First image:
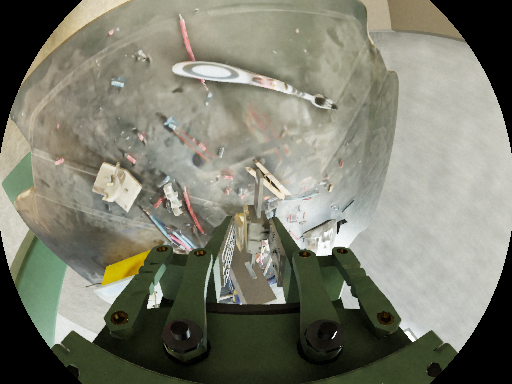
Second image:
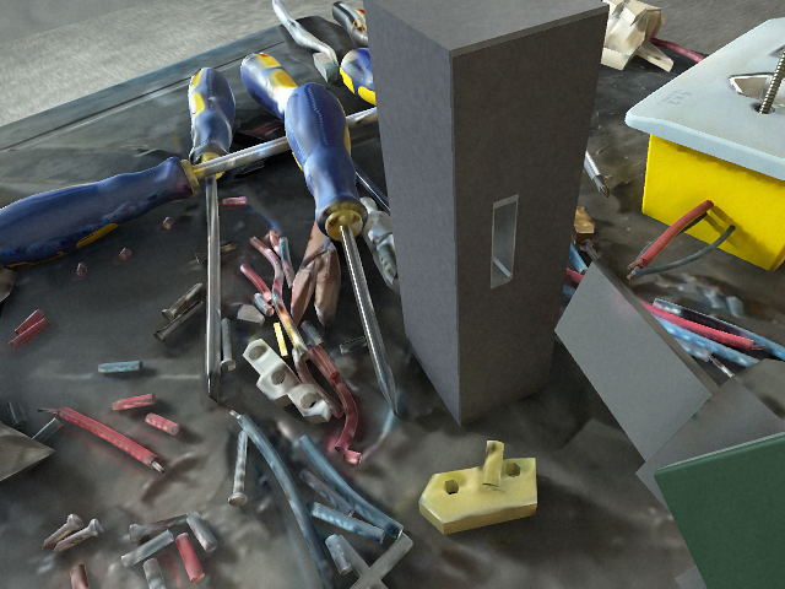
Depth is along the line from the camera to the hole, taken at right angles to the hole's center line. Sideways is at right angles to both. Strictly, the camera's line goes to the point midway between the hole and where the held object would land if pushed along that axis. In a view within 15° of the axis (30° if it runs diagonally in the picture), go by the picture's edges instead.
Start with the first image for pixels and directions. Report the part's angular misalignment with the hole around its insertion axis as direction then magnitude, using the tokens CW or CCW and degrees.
CW 14
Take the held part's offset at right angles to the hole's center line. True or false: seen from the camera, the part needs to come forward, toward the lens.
False
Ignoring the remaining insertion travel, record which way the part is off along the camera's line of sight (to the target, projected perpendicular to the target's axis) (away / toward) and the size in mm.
Toward, 4 mm
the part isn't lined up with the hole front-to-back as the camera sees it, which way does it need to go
back, away from the camera
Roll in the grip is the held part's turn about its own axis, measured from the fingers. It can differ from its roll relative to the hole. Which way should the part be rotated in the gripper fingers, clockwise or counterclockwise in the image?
Clockwise
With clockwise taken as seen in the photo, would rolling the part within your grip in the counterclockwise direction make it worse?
Yes
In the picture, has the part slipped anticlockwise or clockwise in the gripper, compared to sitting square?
anticlockwise
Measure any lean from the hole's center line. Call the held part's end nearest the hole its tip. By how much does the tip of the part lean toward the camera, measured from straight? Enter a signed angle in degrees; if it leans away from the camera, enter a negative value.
6°
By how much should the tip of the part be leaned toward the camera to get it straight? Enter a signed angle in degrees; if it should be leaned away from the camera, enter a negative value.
-6°
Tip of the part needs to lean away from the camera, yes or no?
Yes
